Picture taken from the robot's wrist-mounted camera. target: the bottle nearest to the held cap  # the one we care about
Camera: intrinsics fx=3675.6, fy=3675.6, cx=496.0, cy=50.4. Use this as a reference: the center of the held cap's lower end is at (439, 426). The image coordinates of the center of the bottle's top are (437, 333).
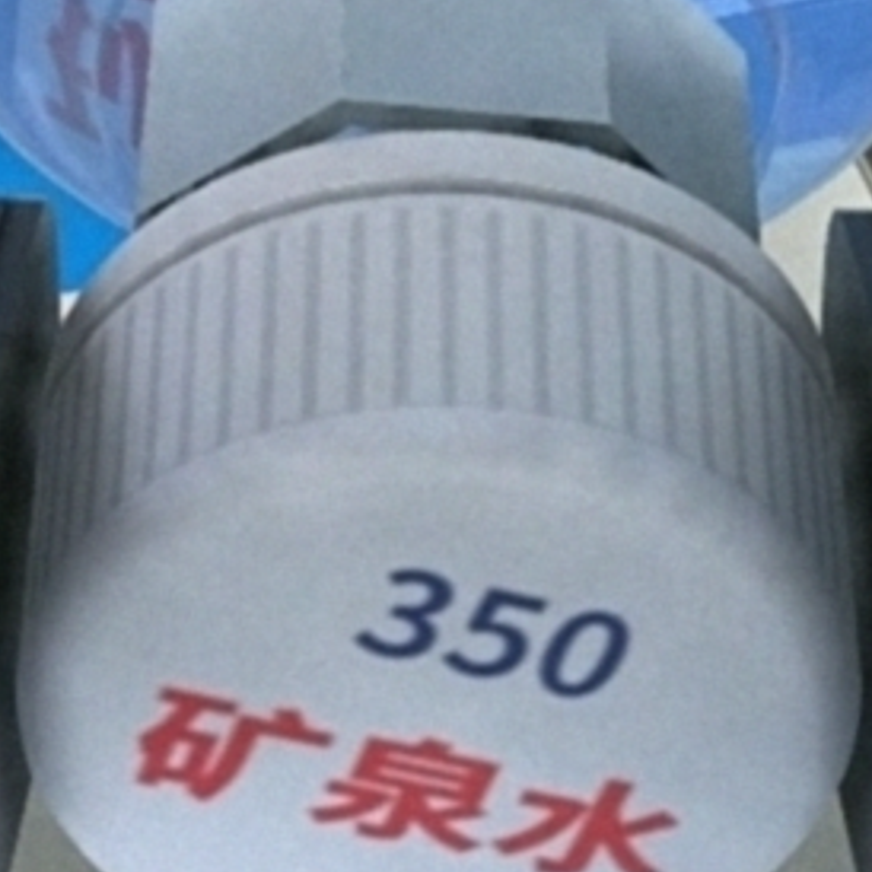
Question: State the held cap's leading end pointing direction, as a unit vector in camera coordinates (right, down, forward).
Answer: [-0.01, -0.63, 0.77]

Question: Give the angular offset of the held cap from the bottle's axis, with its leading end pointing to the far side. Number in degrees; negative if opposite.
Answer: 3

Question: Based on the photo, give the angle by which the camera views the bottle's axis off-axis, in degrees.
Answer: 47°

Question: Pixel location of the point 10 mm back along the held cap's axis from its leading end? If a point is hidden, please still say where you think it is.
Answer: (439, 606)

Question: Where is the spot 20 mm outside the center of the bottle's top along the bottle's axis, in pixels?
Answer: (435, 724)

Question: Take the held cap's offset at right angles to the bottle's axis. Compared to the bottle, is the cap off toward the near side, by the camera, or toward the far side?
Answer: Toward the far side, 3.3 mm.

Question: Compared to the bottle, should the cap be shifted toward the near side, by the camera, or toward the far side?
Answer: Toward the near side, 3.3 mm.

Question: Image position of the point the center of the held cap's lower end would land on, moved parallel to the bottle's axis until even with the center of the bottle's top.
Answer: (439, 386)

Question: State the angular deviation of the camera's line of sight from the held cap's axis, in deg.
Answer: 45°
